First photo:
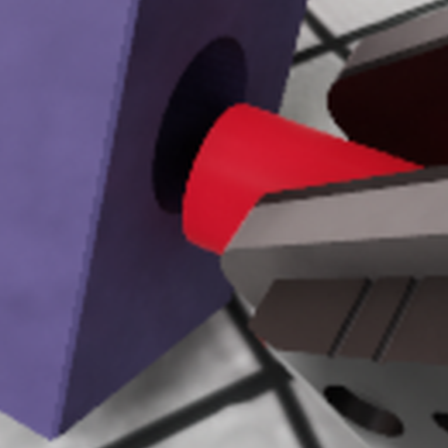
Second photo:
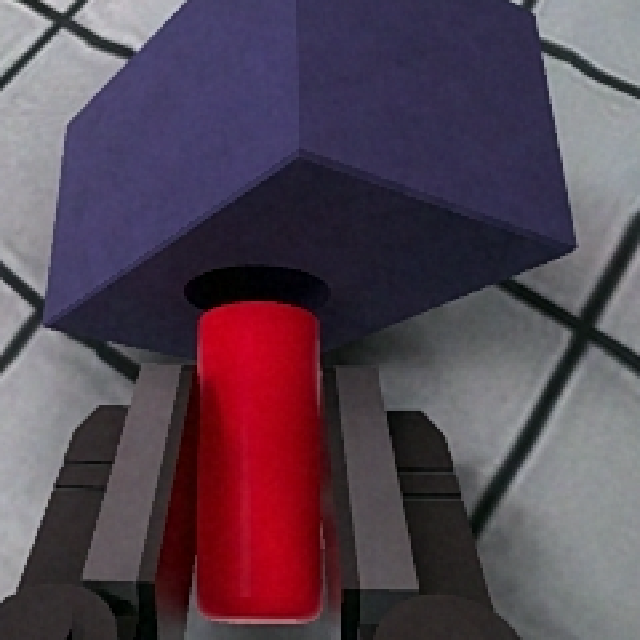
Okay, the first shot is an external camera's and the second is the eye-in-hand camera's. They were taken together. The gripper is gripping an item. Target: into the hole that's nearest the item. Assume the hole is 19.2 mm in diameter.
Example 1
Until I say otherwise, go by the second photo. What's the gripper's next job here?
Move the item 7.1 mm closer to the camera. Then push it straight in.
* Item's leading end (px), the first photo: (219, 174)
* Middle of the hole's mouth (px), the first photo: (203, 127)
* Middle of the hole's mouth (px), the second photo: (257, 294)
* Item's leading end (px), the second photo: (258, 322)
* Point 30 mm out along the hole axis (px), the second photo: (256, 540)
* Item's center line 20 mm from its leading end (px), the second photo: (258, 473)
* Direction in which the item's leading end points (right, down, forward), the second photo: [0.02, -0.87, 0.49]
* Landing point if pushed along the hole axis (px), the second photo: (258, 313)
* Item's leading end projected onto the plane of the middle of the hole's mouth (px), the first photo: (209, 170)
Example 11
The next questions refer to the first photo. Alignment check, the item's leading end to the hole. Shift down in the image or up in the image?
Up
